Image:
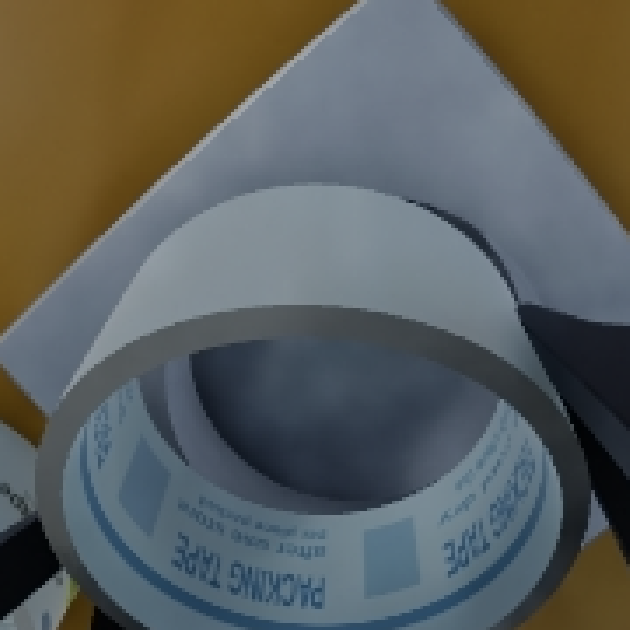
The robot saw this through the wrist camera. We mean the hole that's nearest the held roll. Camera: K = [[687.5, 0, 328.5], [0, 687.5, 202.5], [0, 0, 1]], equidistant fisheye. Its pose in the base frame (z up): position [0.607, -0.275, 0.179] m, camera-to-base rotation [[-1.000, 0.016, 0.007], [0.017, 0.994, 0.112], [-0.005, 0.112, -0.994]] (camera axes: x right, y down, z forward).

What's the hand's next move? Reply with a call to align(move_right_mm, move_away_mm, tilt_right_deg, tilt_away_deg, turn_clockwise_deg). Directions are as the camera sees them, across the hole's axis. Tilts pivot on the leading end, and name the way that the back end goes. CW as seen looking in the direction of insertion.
align(9.2, 7.5, 1, -13, 0)

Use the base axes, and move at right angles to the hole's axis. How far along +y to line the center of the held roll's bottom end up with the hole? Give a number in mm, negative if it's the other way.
7.3

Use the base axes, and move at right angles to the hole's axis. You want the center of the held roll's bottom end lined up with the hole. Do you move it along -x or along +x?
-x

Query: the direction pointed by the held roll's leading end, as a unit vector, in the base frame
[-0.02, -0.23, -0.97]

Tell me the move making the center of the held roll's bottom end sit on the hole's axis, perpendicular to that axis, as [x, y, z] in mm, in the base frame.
[-9.4, 7.3, 0.0]

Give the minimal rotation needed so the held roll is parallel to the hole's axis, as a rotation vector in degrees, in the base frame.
[13, -1, 0]
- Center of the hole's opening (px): (362, 393)
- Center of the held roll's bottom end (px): (319, 384)
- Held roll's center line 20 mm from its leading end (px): (315, 446)
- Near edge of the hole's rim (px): (356, 194)
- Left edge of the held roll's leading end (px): (118, 382)
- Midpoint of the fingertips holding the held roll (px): (315, 421)
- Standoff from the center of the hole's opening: 12.1 mm
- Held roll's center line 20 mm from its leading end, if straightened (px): (316, 425)
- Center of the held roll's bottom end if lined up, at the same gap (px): (365, 415)
